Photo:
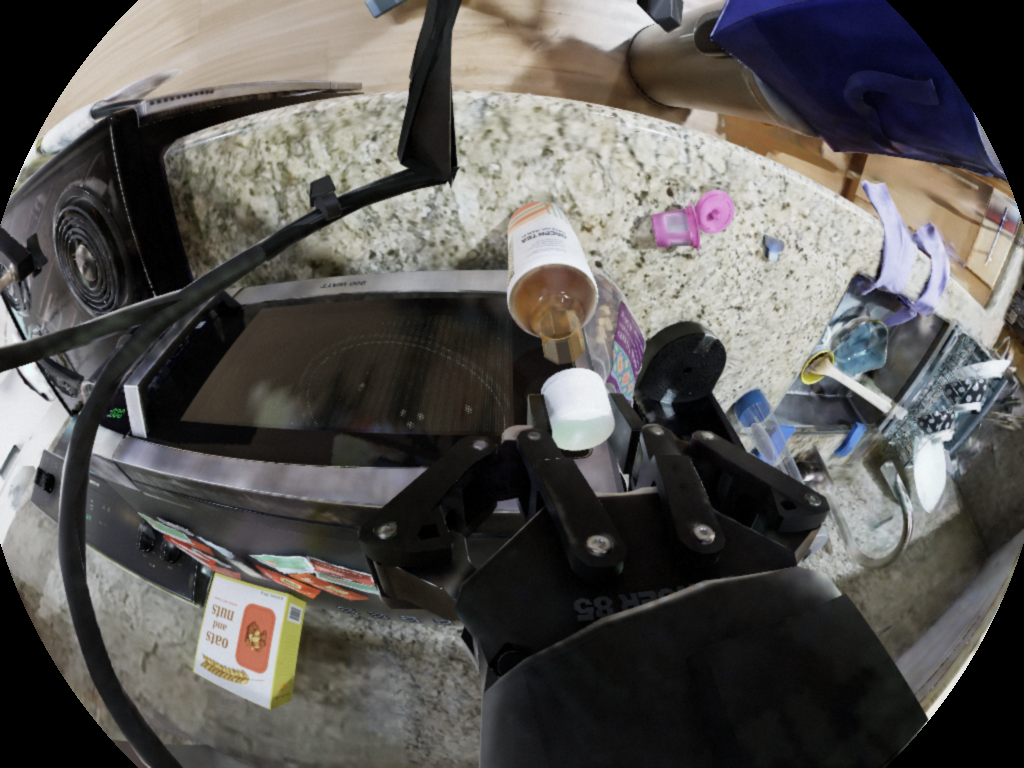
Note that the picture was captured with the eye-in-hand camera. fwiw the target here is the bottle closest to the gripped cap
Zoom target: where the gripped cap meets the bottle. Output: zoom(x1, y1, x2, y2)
zoom(460, 280, 640, 460)
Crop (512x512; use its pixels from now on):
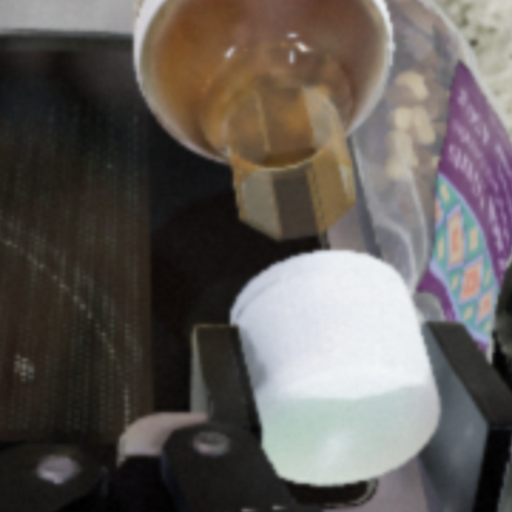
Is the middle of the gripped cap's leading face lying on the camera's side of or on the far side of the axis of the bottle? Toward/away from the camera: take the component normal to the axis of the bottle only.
camera's side
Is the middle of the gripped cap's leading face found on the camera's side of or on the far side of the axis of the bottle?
camera's side
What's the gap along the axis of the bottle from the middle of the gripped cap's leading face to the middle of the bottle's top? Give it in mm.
44.0 mm
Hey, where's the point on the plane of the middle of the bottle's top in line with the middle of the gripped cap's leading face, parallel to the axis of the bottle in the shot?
[288, 160]
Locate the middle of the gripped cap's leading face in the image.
[319, 315]
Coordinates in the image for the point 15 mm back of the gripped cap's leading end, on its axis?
[330, 386]
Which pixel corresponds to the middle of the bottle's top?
[296, 193]
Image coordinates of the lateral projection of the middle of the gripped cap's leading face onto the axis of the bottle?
[327, 349]
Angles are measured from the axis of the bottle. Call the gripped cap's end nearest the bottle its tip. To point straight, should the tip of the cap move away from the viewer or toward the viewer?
away
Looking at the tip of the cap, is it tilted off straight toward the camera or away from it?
Toward
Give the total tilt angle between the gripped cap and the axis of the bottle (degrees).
4
